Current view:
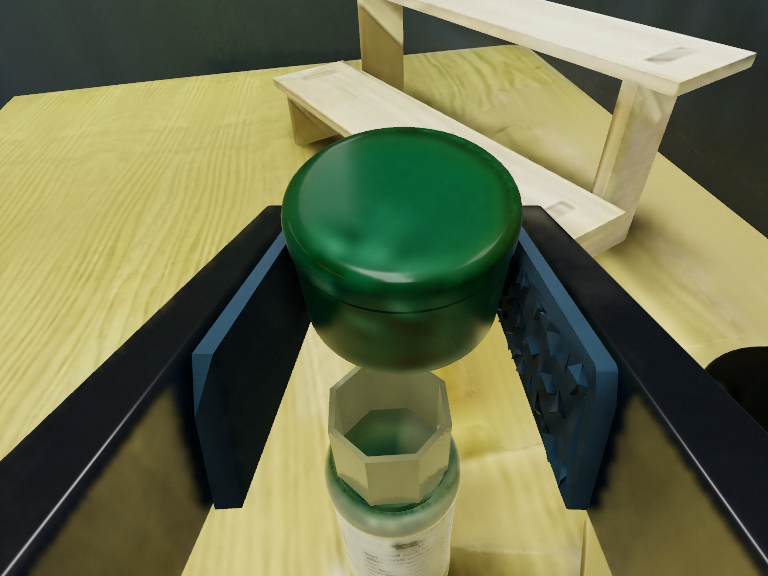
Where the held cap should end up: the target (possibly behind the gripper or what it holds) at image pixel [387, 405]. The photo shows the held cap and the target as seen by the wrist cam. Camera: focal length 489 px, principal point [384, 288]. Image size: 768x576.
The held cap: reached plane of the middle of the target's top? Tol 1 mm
No
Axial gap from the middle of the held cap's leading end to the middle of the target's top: 33.1 mm

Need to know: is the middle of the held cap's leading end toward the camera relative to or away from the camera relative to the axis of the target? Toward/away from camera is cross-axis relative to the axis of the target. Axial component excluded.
Away

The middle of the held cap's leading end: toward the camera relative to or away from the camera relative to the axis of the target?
Away

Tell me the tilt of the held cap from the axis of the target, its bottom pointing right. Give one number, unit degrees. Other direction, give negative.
0
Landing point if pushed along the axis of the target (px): [403, 397]
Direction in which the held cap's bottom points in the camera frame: [0.04, 0.61, 0.79]
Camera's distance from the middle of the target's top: 11.3 cm
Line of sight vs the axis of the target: 34°
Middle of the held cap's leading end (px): [401, 290]

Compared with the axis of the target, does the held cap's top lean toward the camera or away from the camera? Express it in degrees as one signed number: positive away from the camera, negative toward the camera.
-10

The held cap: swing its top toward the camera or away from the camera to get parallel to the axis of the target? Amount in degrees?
Away, 10°
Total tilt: 10°
